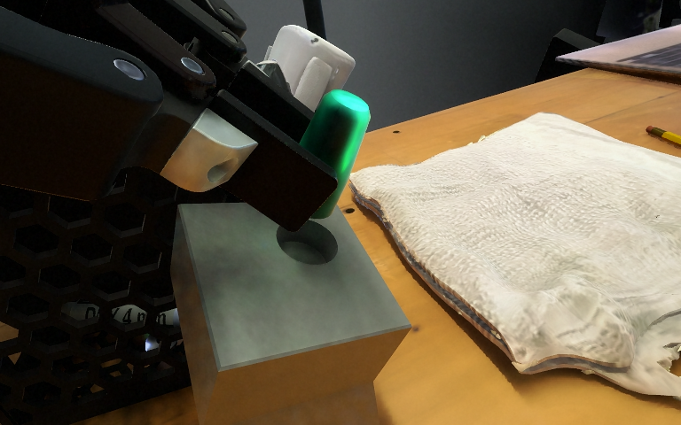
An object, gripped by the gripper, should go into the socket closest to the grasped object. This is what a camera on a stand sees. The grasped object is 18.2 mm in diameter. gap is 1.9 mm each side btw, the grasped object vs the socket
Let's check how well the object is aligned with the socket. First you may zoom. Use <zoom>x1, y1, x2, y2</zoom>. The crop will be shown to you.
<zoom>180, 70, 420, 310</zoom>
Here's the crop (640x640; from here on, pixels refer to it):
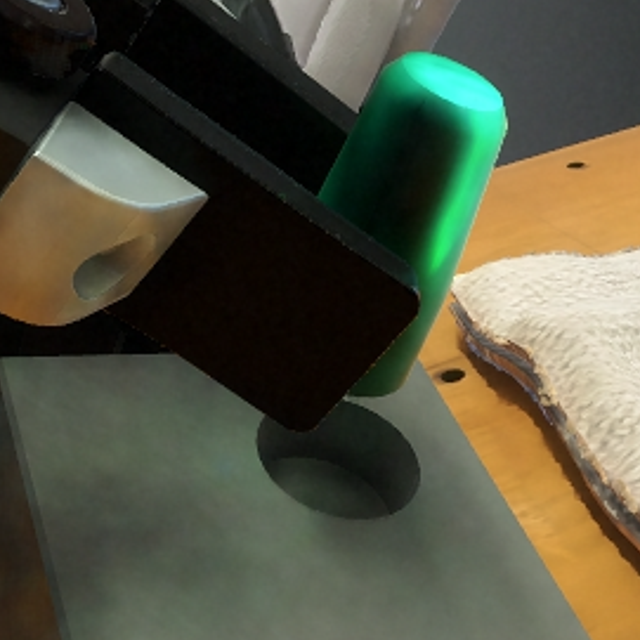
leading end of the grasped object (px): (339, 344)
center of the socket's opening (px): (339, 454)
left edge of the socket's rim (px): (257, 425)
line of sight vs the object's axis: 56°
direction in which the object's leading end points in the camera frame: [-0.39, 0.73, 0.56]
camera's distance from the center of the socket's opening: 14.1 cm
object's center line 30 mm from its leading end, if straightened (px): (419, 116)
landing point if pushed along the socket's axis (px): (301, 450)
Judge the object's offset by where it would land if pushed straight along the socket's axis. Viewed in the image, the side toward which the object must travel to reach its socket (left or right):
Right
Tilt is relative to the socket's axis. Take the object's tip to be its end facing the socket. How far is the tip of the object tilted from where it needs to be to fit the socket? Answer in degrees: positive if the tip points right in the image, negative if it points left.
-4°
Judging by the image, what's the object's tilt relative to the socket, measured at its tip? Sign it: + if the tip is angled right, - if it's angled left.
-4°
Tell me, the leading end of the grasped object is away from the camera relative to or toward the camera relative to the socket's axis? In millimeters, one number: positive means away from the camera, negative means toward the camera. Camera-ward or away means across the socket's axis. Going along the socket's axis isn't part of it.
-1.7
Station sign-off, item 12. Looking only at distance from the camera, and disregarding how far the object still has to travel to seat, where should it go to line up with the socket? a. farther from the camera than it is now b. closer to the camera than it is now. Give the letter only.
a
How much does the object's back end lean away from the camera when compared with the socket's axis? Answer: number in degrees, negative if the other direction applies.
1
